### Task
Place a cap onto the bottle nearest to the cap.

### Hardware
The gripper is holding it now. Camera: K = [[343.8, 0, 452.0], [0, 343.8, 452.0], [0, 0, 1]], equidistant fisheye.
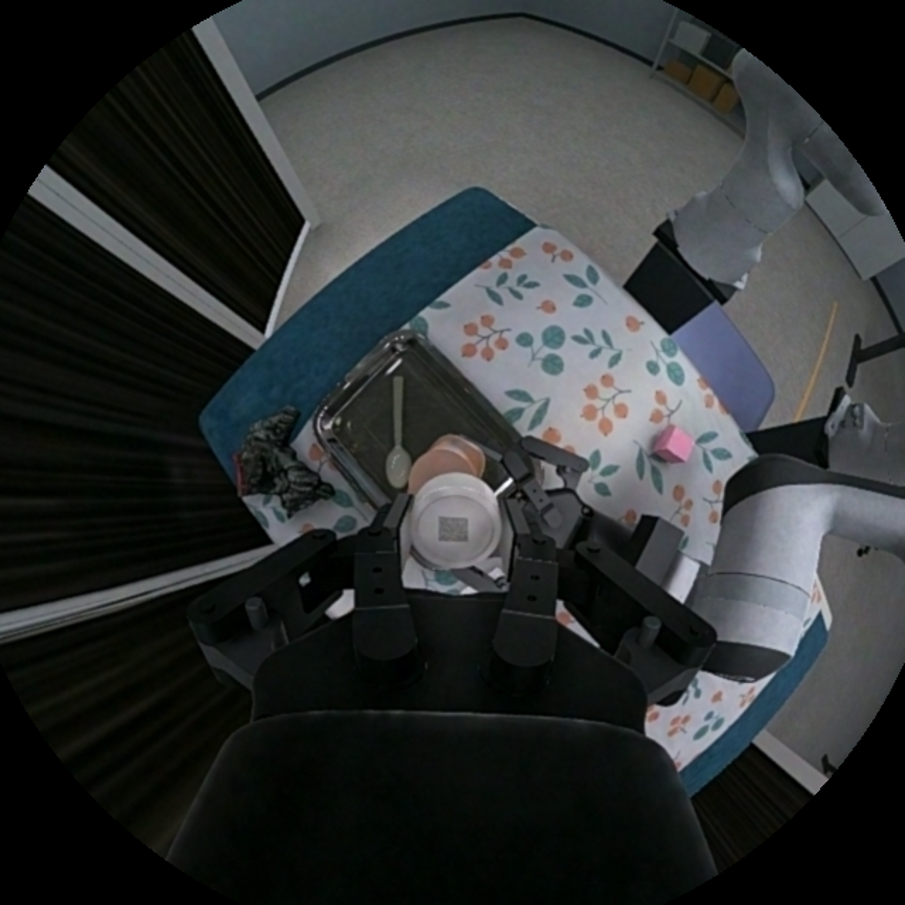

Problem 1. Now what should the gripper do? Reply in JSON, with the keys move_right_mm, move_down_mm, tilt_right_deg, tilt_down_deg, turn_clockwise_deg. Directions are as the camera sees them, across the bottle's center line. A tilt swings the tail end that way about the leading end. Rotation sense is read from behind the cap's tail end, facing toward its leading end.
{"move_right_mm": -8.6, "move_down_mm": -14.6, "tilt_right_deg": -1, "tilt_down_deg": -20, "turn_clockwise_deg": 0}

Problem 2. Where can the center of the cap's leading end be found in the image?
(455, 513)

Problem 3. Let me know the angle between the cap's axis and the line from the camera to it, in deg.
25.5

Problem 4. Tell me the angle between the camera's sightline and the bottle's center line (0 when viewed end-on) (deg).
3.9

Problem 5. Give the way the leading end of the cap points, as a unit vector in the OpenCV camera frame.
[0.02, -0.26, 0.96]

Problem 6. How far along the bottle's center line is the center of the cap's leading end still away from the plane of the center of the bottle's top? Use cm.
Unclear when looking along the axis: about 1.30 to 3.30 cm. A look from the side would settle it.

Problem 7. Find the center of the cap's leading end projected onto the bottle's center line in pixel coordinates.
(437, 482)

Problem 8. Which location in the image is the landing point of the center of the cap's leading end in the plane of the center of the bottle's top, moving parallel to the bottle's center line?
(456, 509)

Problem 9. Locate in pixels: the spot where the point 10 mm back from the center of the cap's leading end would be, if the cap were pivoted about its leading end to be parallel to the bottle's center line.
(455, 515)
